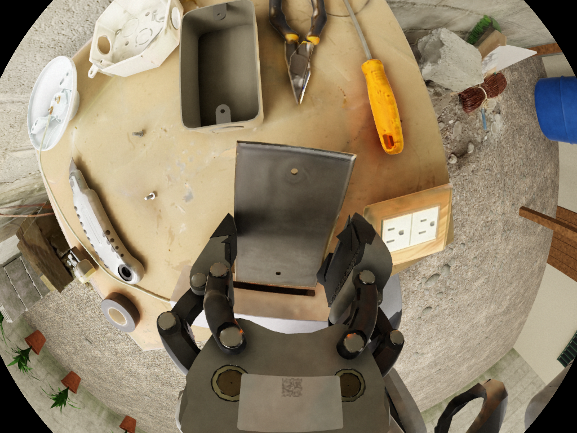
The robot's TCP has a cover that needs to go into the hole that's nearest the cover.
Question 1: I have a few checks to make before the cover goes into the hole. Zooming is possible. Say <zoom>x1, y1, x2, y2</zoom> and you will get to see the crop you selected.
<zoom>190, 110, 410, 330</zoom>
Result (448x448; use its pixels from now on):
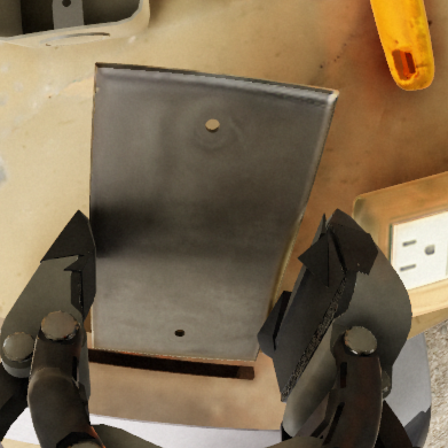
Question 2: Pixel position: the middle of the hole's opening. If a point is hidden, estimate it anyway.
(157, 364)
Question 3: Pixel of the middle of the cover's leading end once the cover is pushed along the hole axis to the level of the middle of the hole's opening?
(171, 367)
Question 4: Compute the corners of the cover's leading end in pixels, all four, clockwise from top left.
(93, 344), (254, 358), (255, 363), (92, 349)
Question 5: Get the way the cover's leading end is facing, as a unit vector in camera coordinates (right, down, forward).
[-0.15, 0.84, 0.53]
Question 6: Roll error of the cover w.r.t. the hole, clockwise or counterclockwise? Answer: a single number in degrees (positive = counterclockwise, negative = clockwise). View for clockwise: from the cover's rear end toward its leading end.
0
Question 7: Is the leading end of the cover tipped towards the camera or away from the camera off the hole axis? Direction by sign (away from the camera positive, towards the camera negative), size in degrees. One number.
-1
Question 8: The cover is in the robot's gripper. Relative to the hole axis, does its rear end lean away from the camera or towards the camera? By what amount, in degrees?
1 degree away
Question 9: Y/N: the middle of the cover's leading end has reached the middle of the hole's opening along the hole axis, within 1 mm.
no
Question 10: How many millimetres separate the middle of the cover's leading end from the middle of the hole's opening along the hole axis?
8.6 mm
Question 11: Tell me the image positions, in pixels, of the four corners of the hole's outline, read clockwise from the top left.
(75, 347), (239, 366), (240, 378), (72, 358)
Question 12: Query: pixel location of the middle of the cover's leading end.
(174, 355)
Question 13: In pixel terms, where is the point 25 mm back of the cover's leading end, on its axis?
(182, 311)
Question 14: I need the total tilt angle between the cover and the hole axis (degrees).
2
